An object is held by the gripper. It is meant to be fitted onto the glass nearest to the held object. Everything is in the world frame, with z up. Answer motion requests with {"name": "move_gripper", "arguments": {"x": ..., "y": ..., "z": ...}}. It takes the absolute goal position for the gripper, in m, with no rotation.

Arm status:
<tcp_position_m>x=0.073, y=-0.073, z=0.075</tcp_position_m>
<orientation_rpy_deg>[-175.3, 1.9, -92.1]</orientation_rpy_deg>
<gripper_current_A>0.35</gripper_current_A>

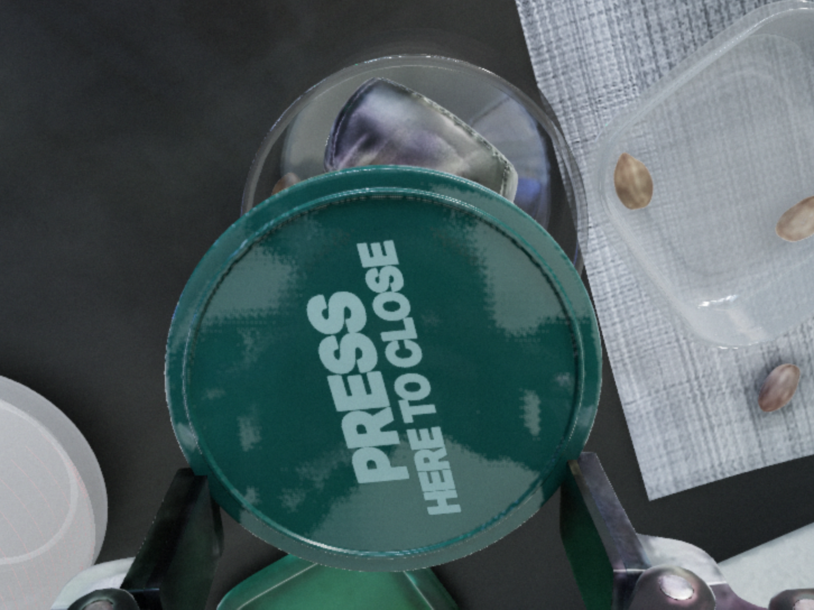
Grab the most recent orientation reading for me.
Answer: [-175.3, 1.9, -92.1]
